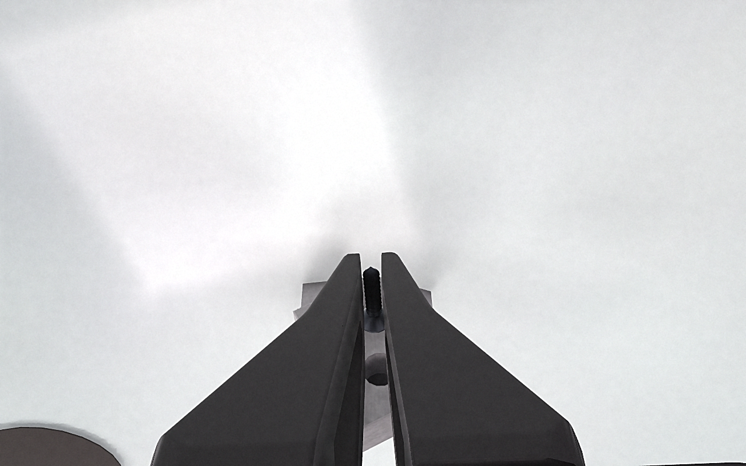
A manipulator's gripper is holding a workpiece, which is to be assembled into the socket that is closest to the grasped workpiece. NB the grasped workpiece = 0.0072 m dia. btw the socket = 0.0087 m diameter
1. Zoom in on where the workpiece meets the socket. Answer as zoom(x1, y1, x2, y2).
zoom(300, 230, 470, 400)
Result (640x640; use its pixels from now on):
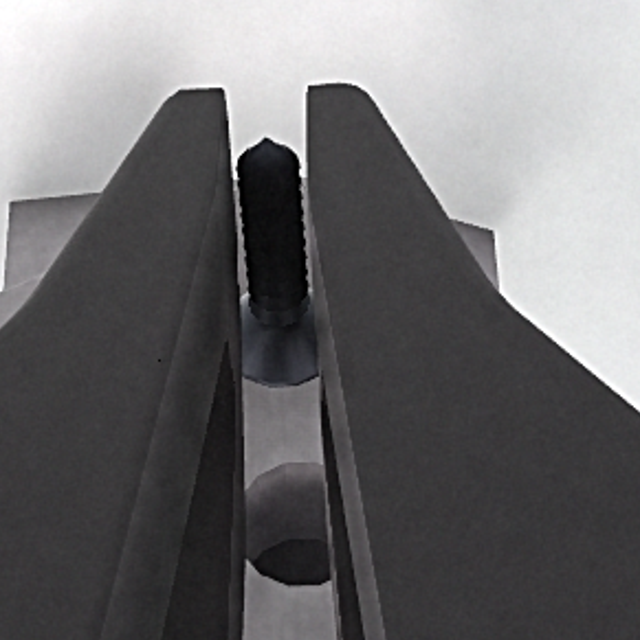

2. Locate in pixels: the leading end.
(282,337)

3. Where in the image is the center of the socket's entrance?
(302,523)

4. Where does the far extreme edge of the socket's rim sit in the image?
(300,461)

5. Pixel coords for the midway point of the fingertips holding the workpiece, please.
(272,175)

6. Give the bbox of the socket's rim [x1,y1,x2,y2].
[234, 462, 370, 586]

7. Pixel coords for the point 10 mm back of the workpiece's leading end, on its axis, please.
(273,236)

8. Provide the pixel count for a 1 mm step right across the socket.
15.8

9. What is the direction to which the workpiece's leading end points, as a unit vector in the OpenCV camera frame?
[0.05, 0.66, 0.75]

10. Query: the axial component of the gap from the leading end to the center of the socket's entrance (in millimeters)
16.7

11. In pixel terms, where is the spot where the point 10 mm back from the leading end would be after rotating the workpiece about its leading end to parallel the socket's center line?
(279,251)

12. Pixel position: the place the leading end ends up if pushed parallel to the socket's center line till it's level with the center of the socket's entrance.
(286,464)

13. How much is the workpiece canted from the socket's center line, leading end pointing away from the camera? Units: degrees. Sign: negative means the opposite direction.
-6

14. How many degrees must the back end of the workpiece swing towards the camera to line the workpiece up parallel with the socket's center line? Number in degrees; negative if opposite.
+6

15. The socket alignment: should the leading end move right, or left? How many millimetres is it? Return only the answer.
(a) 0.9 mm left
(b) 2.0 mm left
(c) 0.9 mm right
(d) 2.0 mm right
c

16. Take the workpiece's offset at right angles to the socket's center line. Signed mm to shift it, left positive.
-0.9 mm

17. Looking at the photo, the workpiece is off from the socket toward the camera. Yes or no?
No

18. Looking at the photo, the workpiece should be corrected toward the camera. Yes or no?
Yes

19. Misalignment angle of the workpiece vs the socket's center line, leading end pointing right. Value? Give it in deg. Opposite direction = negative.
+2
